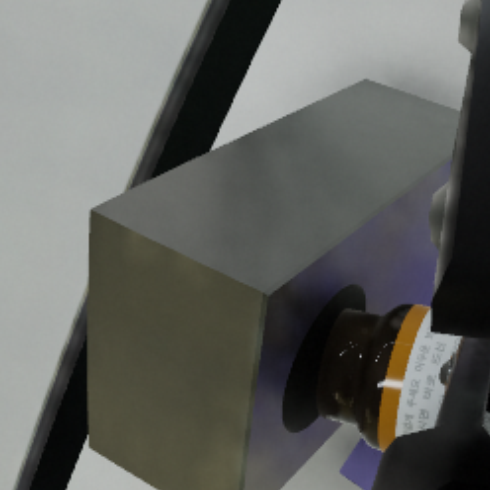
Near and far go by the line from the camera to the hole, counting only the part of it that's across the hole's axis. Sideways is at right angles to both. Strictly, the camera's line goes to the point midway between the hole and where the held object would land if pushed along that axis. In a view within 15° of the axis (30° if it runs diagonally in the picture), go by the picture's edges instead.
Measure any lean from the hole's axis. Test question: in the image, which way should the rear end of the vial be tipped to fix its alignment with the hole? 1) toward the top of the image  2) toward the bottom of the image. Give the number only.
2

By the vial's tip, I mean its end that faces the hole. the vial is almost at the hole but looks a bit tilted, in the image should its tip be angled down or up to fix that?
its tip should be angled up.

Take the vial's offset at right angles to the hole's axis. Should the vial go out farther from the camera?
Yes

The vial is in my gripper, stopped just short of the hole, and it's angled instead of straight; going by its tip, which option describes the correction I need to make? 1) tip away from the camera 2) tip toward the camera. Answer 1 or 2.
1

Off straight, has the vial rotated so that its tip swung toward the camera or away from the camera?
Toward the camera

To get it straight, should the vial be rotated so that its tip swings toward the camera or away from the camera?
Away from the camera
